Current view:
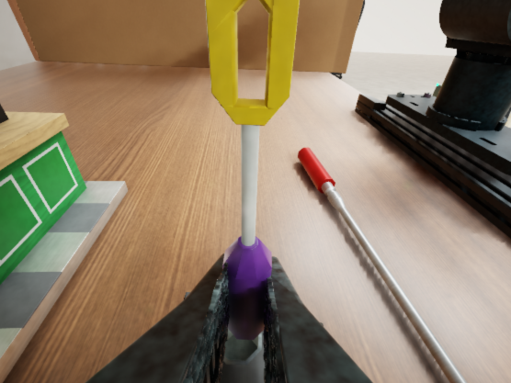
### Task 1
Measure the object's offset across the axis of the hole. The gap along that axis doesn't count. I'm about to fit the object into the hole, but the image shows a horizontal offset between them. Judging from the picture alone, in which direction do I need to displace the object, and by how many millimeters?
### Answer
Left, 3.1 mm.
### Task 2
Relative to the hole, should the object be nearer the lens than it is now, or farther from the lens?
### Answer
Nearer
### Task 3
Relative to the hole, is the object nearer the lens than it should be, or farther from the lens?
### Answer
Farther
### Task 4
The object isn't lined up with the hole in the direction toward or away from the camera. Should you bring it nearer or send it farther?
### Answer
Nearer
